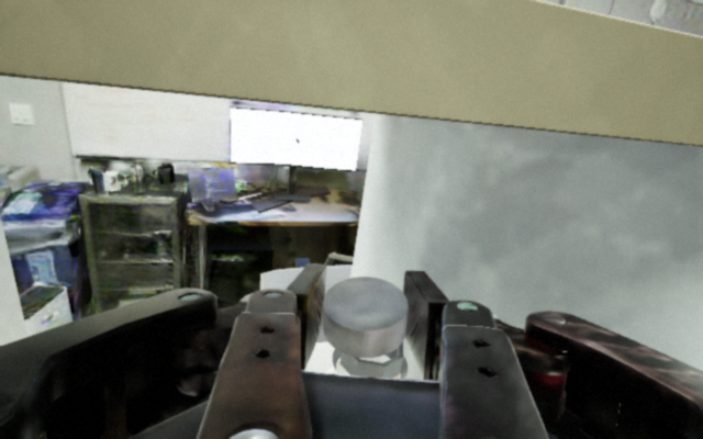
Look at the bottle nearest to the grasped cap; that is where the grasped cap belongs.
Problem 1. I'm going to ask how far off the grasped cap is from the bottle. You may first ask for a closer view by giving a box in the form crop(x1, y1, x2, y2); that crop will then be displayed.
crop(300, 270, 450, 420)
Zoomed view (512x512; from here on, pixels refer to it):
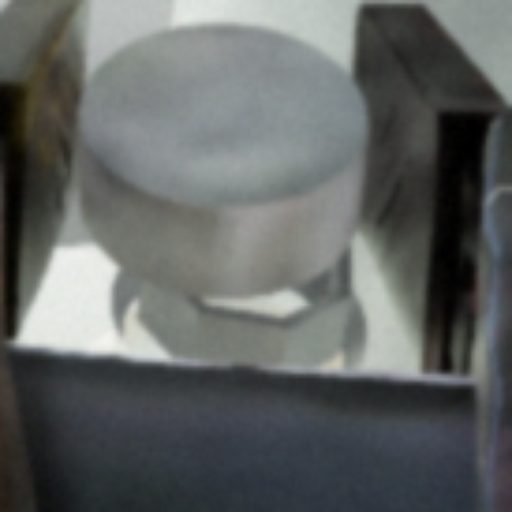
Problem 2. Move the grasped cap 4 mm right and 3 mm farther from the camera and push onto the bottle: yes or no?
No. Tilt the grasped cap's tail end 6 degrees right and 6 degrees farther from the camera, pivoting on its bottom. Then make that move, and push it straight on.
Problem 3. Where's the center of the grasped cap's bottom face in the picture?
[220, 194]
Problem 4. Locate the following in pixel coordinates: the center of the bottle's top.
[250, 248]
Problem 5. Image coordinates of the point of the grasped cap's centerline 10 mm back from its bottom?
[222, 113]
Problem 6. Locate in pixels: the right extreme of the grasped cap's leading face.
[361, 211]
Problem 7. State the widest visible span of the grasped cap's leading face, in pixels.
282 px
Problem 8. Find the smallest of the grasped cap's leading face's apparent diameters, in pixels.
195 px
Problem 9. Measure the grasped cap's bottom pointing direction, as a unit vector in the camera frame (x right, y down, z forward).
[-0.01, 0.90, 0.44]
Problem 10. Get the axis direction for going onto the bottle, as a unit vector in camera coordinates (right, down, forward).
[-0.13, 0.92, 0.37]
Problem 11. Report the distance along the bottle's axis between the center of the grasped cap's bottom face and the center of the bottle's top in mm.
8 mm
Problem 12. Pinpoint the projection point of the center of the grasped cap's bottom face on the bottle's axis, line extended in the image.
[261, 185]
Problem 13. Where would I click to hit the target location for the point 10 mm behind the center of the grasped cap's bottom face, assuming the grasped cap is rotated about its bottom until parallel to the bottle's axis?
[235, 109]
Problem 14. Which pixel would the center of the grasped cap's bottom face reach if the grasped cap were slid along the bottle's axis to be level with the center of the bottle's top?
[209, 258]
